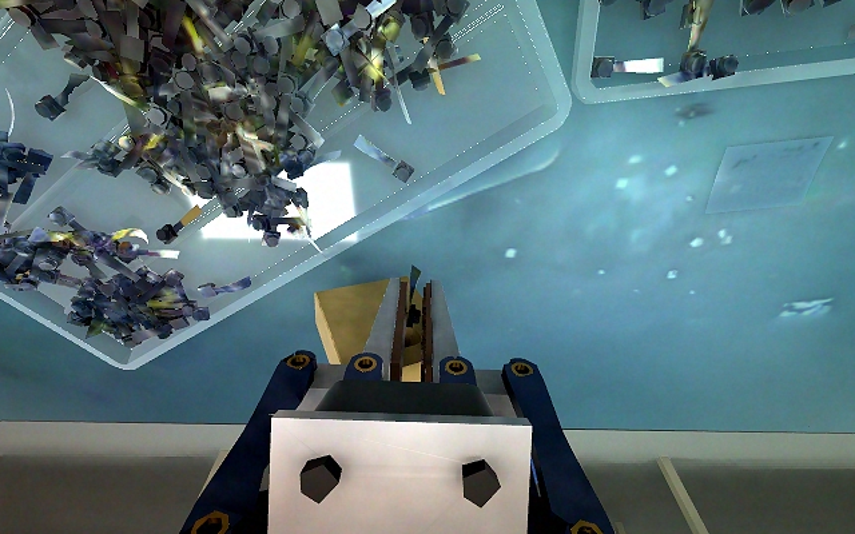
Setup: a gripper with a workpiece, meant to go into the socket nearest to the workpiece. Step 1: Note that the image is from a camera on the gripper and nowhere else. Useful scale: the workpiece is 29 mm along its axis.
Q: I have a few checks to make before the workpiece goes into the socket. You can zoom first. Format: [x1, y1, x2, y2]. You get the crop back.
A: [340, 230, 480, 370]
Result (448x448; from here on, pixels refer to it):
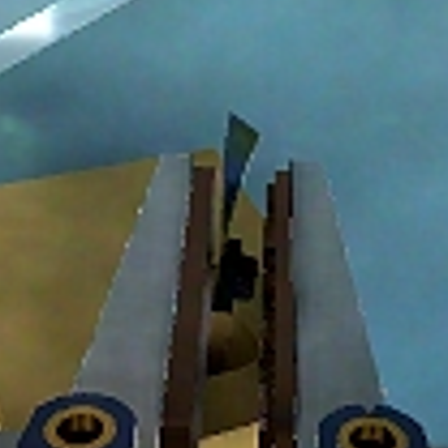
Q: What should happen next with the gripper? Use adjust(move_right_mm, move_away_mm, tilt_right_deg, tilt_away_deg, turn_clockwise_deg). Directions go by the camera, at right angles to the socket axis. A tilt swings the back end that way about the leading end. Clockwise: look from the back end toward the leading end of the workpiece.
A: adjust(-1.5, 0.9, -1, -3, 0)
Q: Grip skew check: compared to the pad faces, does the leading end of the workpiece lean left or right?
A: left
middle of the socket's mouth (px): [214, 339]
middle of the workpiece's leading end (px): [231, 297]
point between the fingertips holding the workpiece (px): [238, 238]
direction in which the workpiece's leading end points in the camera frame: [-0.15, 0.84, 0.52]
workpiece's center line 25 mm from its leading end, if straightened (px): [253, 155]
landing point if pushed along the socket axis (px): [224, 345]
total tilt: 3°
